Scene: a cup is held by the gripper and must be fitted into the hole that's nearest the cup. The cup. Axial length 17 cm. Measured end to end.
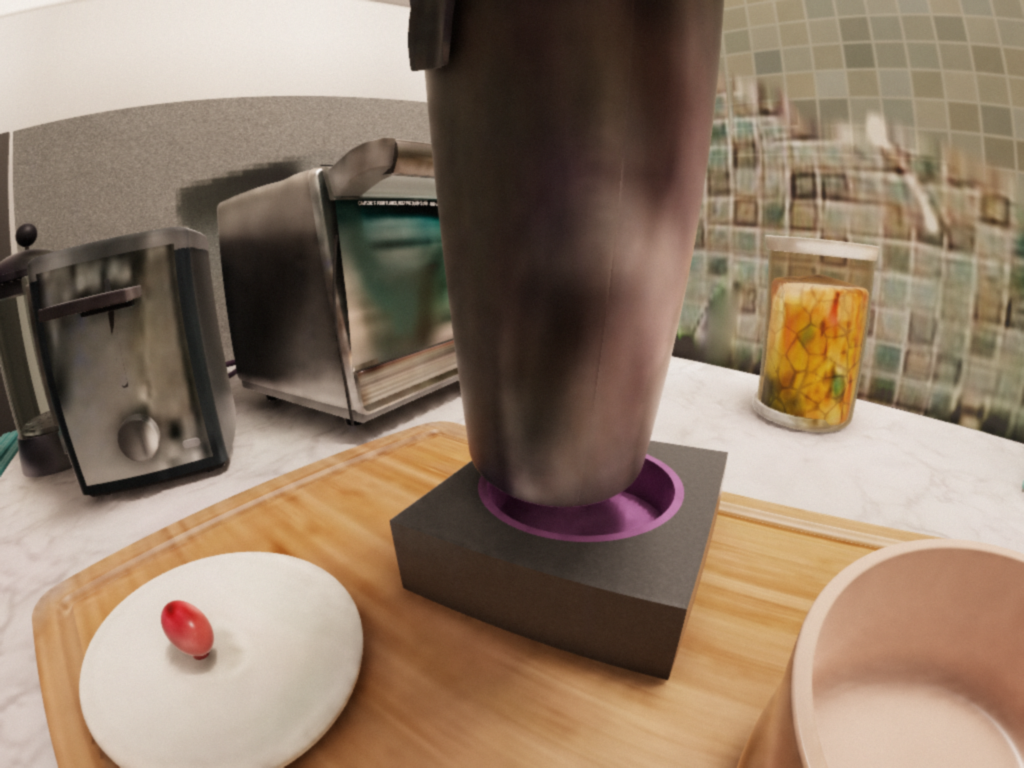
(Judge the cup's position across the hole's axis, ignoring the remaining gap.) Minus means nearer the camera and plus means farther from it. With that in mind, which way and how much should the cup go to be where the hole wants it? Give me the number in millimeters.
-10.9 mm
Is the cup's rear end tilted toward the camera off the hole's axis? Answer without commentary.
yes
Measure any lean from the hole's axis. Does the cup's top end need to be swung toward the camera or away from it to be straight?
The top end needs to be swung away from the camera.
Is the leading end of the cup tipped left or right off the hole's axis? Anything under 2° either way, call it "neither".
left
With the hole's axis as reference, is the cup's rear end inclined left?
no
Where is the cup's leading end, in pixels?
(556, 448)
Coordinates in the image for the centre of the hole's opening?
(580, 482)
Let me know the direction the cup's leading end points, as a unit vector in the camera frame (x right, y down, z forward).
[0.00, 0.85, 0.52]
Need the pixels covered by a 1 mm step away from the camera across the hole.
1.2
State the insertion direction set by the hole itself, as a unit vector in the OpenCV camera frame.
[0.04, 0.95, 0.30]
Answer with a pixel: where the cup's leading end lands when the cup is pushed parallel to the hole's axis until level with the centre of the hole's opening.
(556, 469)
